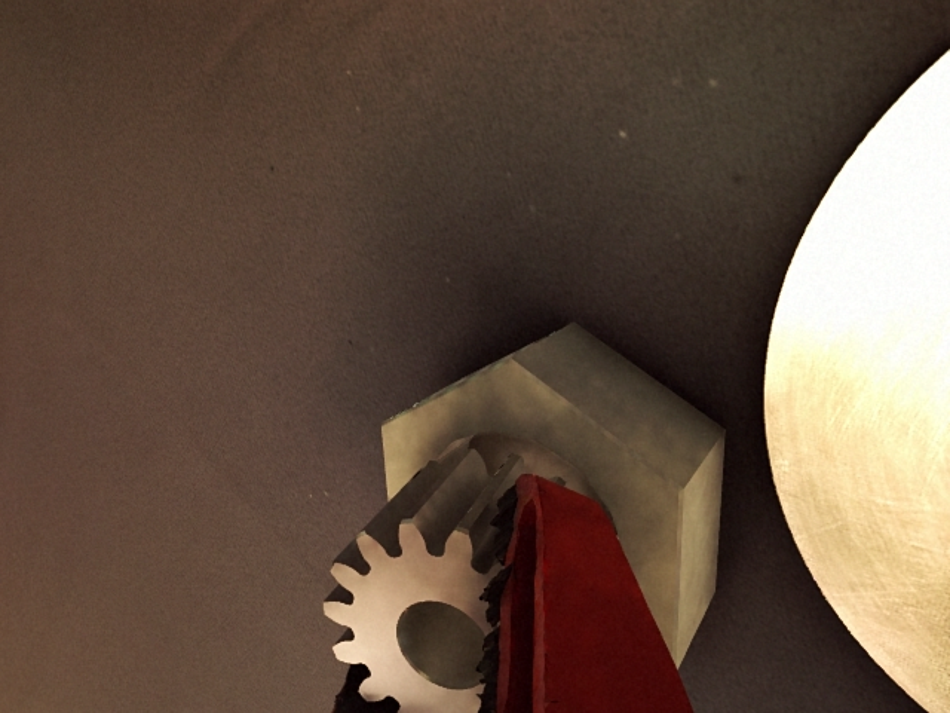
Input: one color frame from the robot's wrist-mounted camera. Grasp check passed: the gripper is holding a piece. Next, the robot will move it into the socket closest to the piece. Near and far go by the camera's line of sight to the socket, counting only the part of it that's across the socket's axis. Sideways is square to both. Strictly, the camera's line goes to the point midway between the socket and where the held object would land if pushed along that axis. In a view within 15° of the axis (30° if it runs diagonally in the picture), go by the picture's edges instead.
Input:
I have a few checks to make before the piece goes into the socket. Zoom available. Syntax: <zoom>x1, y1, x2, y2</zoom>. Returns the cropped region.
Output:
<zoom>260, 320, 640, 700</zoom>
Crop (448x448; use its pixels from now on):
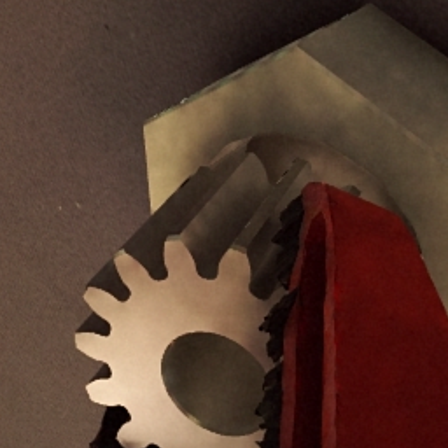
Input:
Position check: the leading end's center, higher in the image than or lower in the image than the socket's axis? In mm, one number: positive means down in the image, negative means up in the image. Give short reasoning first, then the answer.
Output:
Leading end at [280, 276], socket at [301, 259]
Gap along the axis ≈ 5.8 mm
Pushed straight in, it lands at [299, 258]
Its miss has a component of 1.9 px up in the image
Scale that way ≈ 6.38 px/mm
Offset = 1.9 / 6.38 = 0.3 mm
Final answer: -0.3
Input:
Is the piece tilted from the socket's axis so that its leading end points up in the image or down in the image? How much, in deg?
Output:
Up, 9°
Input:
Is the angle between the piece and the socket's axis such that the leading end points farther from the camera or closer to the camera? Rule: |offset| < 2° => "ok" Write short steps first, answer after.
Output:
Leading end at [280, 276]
20 mm back along its center line: [231, 358]
If it were straight, that would be at [206, 350]
The difference has a component of 11.2 px closer to the camera
At about 4.88 px/mm, that's 11.2 / 4.88 = 2.3 mm
Its rear end leans asin(2.3 / 20) = 7° that way, so its leading end points farther from the camera
Final answer: Farther
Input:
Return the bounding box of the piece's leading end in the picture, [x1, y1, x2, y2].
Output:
[159, 151, 416, 391]
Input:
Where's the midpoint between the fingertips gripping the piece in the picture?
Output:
[252, 308]
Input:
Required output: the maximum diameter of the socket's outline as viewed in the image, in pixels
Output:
277 px
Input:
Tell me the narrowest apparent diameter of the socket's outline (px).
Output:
201 px
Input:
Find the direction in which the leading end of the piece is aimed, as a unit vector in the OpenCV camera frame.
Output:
[0.36, -0.30, 0.88]
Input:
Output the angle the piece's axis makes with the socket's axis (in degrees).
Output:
11°
